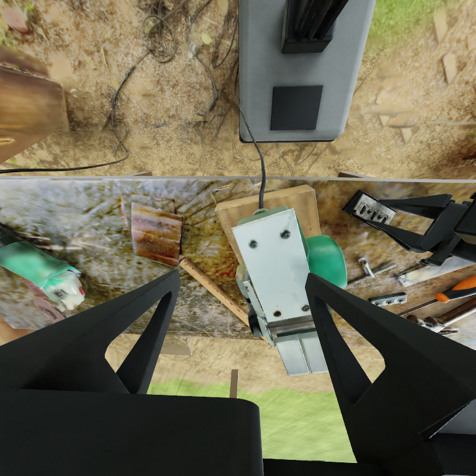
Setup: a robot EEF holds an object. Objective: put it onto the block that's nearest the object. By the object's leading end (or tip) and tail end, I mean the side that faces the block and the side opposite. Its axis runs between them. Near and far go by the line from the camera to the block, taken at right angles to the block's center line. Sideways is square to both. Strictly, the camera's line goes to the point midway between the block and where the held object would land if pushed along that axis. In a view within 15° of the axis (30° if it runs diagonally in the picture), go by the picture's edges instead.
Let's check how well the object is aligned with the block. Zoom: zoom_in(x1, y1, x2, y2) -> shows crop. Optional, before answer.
zoom_in(320, 160, 420, 260)
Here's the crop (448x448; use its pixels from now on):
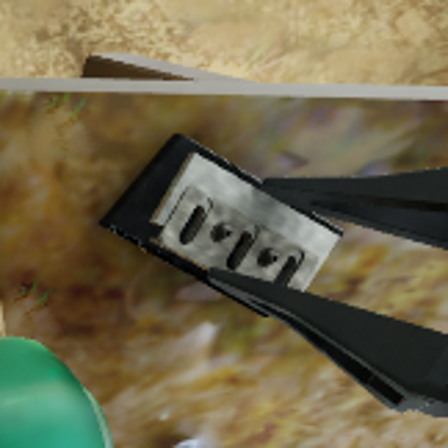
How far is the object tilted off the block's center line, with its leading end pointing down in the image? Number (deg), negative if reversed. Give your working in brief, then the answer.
Leading end at (238, 235)
10 mm back along its center line: (262, 238)
If it were straight, that would be at (255, 244)
The difference has a component of 8.0 px up in the image
At about 2.98 px/mm, that's 8.0 / 2.98 = 2.7 mm
Its tail end leans asin(2.7 / 10) = 16° that way, so its leading end points down in the image
Answer: 16
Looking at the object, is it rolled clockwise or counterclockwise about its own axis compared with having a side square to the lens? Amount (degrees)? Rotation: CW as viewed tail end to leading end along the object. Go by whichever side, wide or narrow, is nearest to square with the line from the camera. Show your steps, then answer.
Across its leading end, its midline runs from (214, 275) to (263, 195)
Square to the camera, that would run from (224, 278) to (253, 191)
So it's rolled about 16° clockwise
Answer: clockwise, 16 degrees
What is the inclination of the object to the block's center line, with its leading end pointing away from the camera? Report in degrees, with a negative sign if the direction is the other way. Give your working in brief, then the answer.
Leading end at (238, 235)
10 mm back along its center line: (262, 238)
If it were straight, that would be at (255, 244)
The difference has a component of 2.1 px away from the camera
At about 2.25 px/mm, that's 2.1 / 2.25 = 0.9 mm
Its tail end leans asin(0.9 / 10) = 5° that way, so its leading end points toward the camera
Answer: -5
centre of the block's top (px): (224, 229)
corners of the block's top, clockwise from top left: (181, 135), (348, 229), (263, 314), (102, 230)
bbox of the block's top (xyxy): [102, 135, 348, 314]
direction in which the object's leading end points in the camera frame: [-0.14, -0.28, 0.95]
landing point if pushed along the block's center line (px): (225, 228)
